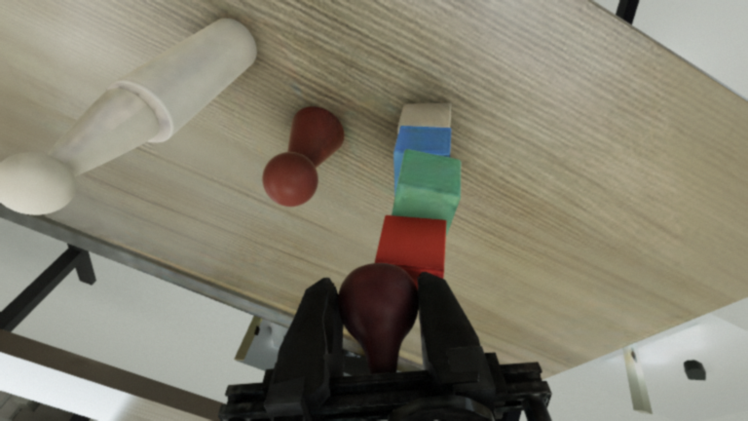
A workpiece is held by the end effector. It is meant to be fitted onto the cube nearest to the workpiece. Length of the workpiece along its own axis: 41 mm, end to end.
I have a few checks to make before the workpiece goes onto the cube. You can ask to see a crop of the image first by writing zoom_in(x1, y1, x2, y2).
zoom_in(250, 181, 490, 421)
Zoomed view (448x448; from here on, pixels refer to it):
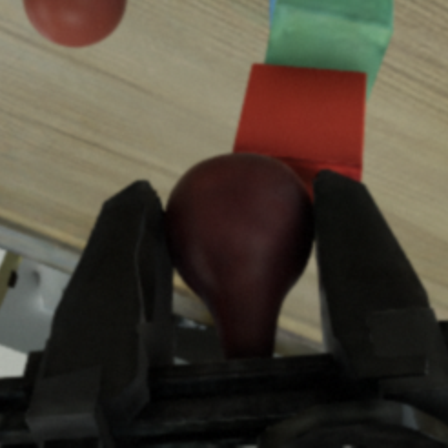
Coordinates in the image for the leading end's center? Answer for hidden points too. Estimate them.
[237, 189]
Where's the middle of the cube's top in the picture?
[297, 196]
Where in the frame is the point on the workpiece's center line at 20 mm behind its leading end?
[242, 271]
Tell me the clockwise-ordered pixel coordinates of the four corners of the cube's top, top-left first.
[231, 151], [363, 163], [357, 238], [241, 225]
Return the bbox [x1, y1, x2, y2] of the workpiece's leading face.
[172, 149, 301, 224]
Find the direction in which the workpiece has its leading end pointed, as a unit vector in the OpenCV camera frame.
[-0.05, -0.69, 0.72]
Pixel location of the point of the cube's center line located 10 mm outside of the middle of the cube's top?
[292, 232]
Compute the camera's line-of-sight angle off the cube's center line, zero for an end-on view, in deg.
55
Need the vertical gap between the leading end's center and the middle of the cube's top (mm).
6.1
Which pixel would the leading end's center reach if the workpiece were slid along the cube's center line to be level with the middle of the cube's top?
[241, 168]
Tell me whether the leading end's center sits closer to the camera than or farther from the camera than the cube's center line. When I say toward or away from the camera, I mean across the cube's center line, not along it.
Closer
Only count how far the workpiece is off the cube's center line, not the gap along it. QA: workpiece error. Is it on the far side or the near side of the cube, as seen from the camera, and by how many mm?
Near side, 6.9 mm
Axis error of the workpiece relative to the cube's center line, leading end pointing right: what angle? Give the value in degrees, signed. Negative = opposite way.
-13
